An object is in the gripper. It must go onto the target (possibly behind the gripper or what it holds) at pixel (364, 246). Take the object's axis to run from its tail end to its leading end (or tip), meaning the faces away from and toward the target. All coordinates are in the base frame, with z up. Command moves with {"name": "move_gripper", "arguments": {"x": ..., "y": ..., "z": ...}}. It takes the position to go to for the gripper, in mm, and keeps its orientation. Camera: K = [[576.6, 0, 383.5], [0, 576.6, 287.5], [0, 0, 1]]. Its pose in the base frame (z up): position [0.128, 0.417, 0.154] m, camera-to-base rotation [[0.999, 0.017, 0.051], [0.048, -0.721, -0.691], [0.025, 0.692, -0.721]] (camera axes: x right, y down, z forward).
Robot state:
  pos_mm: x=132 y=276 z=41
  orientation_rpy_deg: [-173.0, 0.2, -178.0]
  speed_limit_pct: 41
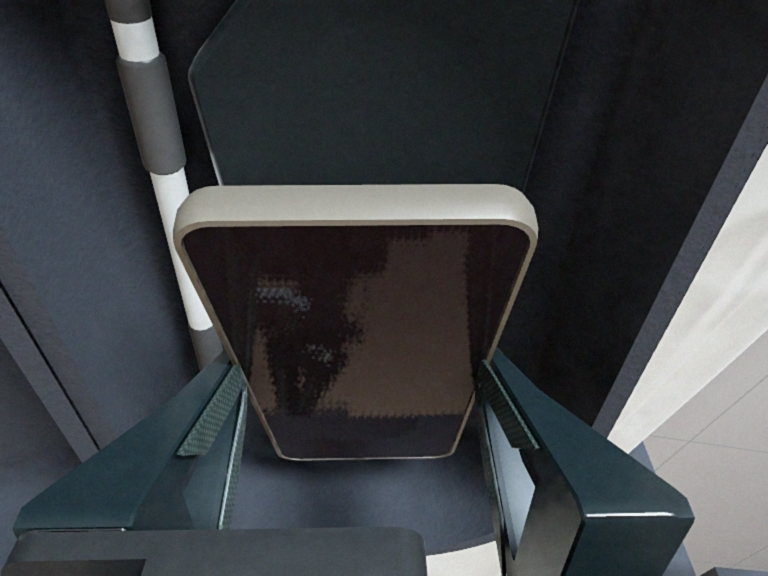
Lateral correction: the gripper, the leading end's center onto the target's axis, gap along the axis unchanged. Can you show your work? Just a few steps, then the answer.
Now at x=132 y=276 z=41
Move by x=0 y=27 z=0
x: 132 + 0 = 132
y: 276 + 27 = 303
z: 41 + 0 = 41
Answer: {"name": "move_gripper", "arguments": {"x": 132, "y": 303, "z": 41}}
